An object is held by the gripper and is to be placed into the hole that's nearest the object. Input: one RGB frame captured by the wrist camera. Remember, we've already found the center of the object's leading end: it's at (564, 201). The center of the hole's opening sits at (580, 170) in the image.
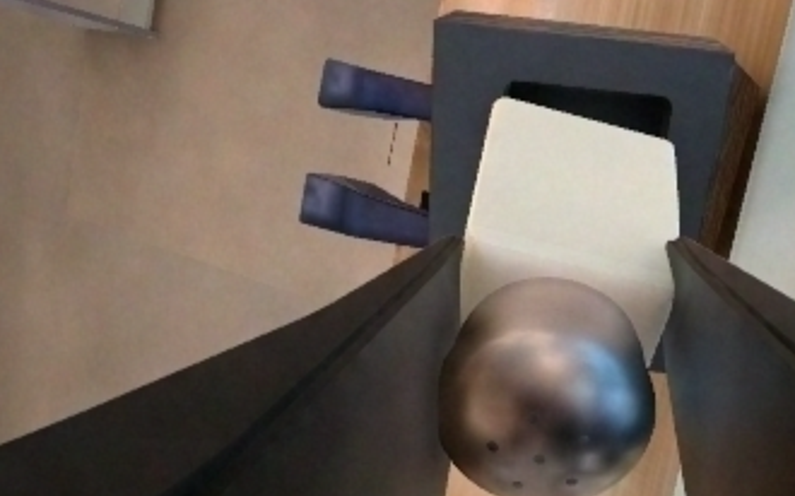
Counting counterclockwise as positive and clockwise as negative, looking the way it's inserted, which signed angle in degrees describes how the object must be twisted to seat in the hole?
9°
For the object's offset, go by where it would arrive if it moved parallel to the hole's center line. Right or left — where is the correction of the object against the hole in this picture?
Right
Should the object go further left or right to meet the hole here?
right
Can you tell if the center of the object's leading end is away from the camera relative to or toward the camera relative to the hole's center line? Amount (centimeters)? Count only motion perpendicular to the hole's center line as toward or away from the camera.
toward, 0.3 cm
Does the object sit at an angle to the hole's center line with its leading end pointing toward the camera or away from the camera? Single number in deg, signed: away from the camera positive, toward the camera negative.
-2
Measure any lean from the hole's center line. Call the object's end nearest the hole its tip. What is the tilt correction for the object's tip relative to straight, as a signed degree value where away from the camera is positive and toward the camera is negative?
+2°
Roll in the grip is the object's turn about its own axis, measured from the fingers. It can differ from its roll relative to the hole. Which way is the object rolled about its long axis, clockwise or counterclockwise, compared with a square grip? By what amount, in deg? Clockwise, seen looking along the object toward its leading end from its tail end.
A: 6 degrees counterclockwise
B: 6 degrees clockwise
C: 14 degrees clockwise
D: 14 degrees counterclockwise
C
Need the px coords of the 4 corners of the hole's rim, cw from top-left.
(504, 79), (673, 97), (648, 252), (494, 236)
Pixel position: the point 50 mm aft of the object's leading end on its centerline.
(551, 330)
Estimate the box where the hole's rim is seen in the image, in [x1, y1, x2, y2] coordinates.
[494, 79, 673, 252]
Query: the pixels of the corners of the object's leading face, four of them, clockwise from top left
(496, 92), (677, 141), (623, 297), (460, 256)
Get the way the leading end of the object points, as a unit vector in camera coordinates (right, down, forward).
[0.04, -0.43, 0.90]
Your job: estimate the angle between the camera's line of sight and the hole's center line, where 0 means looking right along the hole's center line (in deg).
16 degrees
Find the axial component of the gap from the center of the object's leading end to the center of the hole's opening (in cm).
3.4 cm
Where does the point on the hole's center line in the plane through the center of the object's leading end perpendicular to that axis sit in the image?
(578, 218)
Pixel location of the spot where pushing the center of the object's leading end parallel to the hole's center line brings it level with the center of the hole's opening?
(568, 156)
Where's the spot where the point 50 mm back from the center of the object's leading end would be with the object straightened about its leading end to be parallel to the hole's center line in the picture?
(553, 319)
